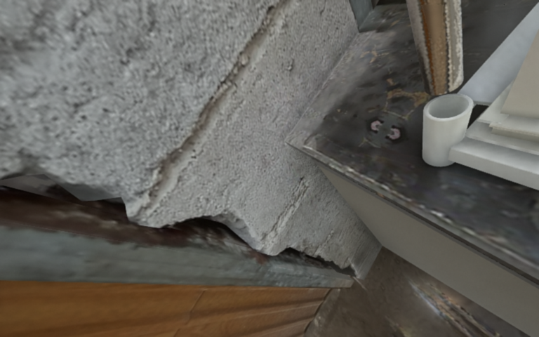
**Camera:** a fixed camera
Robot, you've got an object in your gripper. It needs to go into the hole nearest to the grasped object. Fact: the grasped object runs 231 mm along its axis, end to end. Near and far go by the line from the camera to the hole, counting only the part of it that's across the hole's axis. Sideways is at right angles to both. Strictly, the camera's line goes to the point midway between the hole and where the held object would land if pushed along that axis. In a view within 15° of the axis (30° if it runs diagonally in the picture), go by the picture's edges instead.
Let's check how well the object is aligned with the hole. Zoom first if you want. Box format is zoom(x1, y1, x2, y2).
zoom(350, 0, 530, 180)
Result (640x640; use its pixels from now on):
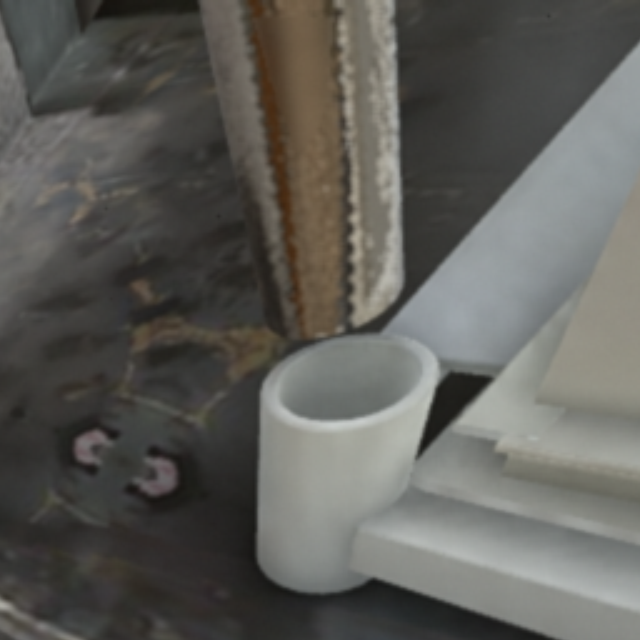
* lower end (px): (330, 299)
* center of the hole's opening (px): (344, 379)
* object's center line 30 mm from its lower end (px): (309, 126)
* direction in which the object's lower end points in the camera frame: [0.66, 0.48, 0.58]
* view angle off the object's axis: 48°
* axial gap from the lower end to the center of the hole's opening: 9.2 mm
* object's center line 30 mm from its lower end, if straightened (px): (352, 109)
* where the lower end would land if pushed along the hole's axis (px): (325, 344)
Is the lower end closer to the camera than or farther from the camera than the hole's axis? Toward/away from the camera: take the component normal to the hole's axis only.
farther
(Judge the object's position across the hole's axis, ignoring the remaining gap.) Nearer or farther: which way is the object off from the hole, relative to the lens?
Farther
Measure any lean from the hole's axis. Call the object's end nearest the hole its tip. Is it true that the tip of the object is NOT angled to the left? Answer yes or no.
yes
